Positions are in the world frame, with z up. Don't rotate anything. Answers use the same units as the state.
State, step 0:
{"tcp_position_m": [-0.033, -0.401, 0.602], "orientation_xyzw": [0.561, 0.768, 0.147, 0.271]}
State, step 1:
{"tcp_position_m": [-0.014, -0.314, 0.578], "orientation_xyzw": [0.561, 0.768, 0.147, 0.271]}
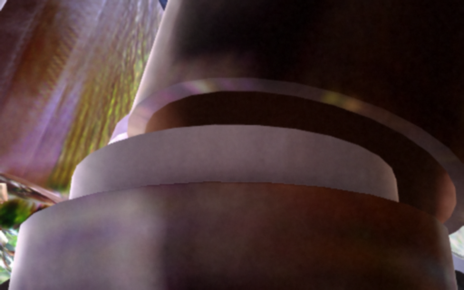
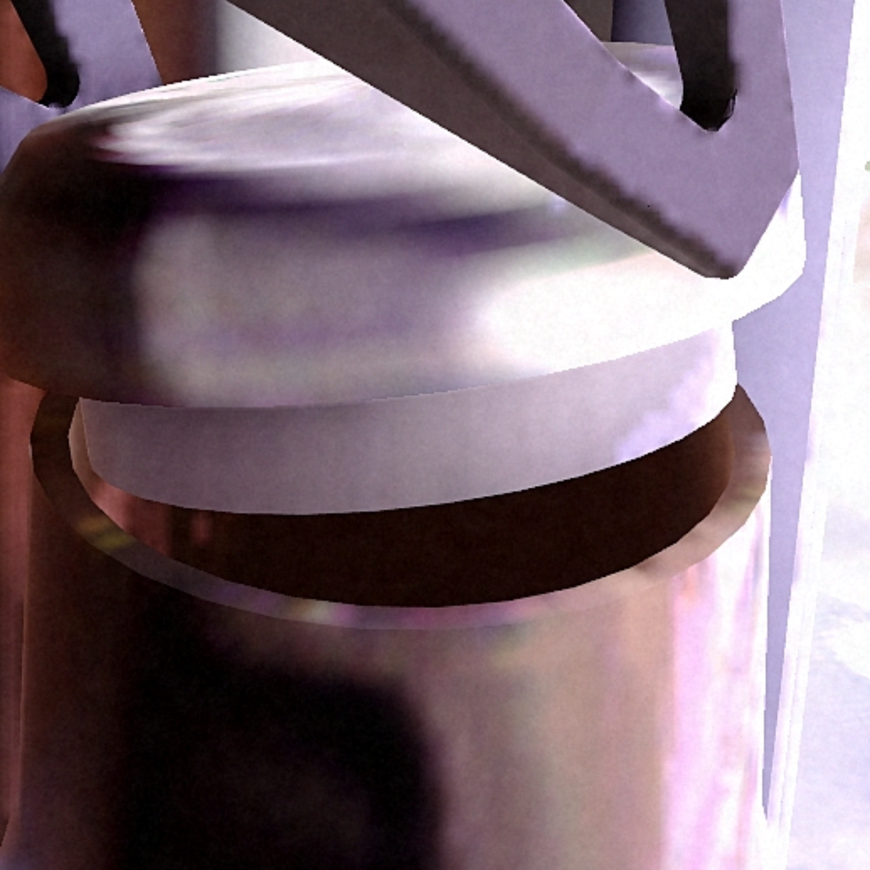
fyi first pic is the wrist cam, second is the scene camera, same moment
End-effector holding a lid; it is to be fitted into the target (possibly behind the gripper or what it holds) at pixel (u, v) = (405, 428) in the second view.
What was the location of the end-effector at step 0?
[-0.033, -0.401, 0.602]
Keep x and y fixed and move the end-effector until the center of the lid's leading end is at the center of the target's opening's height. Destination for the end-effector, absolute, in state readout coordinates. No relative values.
[-0.014, -0.314, 0.567]
